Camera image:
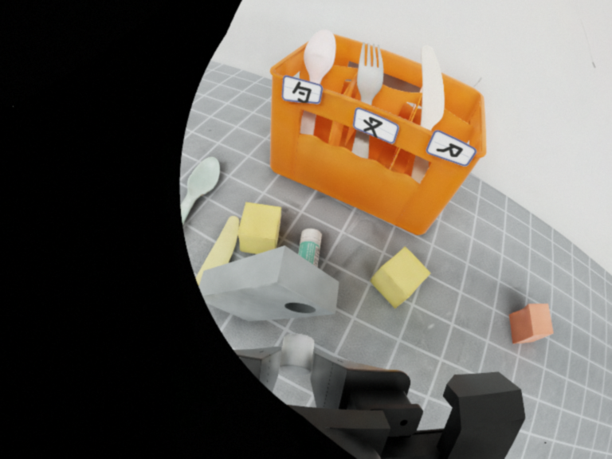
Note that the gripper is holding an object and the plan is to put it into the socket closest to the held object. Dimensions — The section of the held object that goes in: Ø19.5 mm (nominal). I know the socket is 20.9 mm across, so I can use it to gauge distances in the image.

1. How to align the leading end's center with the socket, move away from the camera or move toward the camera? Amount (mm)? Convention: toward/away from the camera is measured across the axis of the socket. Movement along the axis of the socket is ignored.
Unclear from this view: somewhere between 8.0 mm toward and 2.0 mm away. I'd look again from closer, or from another side.
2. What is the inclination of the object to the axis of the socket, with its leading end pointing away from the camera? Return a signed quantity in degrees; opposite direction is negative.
13.5
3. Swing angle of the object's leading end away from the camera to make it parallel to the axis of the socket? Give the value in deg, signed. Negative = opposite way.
-13.5
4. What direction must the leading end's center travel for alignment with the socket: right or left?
left
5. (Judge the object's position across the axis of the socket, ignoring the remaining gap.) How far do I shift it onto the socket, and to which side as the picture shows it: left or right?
2.7 mm to the left
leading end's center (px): x=298, y=340
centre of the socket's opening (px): x=300, y=308
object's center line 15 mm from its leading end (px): x=295, y=361
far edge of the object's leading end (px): x=297, y=346
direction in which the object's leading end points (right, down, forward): [0.11, -0.69, 0.72]
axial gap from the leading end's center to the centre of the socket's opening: 21.6 mm
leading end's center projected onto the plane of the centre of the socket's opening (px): x=304, y=308
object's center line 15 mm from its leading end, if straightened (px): x=295, y=362
